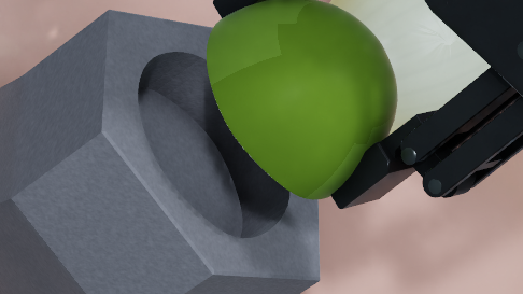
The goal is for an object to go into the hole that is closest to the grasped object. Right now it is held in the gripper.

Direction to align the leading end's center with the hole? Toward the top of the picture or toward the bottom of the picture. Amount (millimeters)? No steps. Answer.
2.0 mm up

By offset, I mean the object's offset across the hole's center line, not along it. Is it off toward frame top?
No

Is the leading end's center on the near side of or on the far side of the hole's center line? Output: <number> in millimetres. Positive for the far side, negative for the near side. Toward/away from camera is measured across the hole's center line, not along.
-3.4

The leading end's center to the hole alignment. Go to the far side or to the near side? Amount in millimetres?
3.4 mm to the far side

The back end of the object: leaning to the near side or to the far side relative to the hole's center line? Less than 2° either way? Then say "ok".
ok

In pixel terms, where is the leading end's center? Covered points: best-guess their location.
(284, 106)

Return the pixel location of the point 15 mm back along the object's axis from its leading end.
(327, 76)

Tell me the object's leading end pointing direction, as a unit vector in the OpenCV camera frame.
[-0.69, 0.50, 0.52]

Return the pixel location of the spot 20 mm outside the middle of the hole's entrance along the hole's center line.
(272, 104)

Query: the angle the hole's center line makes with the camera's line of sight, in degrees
59

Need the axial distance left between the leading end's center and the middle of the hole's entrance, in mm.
24.3

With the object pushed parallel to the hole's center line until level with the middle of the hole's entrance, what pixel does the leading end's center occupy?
(215, 154)
